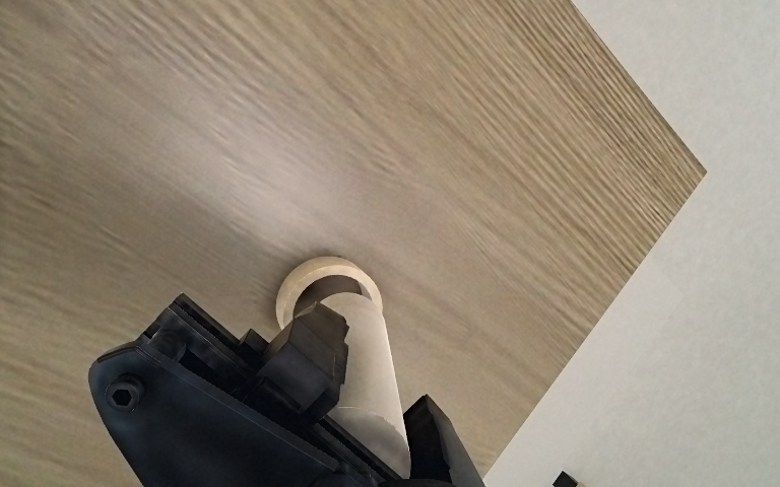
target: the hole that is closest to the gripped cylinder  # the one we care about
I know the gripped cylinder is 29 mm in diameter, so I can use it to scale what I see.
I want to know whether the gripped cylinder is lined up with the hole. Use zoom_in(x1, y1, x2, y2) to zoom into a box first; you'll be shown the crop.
zoom_in(220, 147, 560, 487)
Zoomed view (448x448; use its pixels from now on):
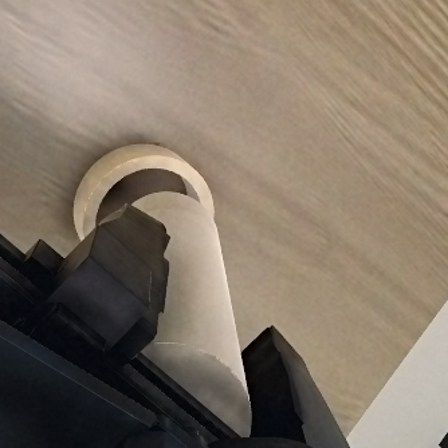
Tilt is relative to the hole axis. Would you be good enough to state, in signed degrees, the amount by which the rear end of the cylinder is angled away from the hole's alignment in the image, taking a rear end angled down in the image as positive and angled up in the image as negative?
-3°
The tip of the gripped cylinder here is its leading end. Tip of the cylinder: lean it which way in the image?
Left
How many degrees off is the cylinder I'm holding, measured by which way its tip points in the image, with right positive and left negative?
17°
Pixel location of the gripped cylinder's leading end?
(166, 241)
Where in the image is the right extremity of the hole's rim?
(202, 214)
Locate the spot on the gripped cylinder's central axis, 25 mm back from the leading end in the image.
(165, 275)
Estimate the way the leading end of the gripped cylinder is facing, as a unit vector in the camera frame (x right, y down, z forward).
[-0.07, -0.18, 0.98]
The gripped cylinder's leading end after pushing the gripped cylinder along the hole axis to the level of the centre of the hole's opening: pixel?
(149, 220)
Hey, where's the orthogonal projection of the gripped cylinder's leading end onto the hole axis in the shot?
(166, 241)
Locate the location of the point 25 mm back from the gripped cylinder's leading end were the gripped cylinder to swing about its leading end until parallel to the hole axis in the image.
(194, 277)
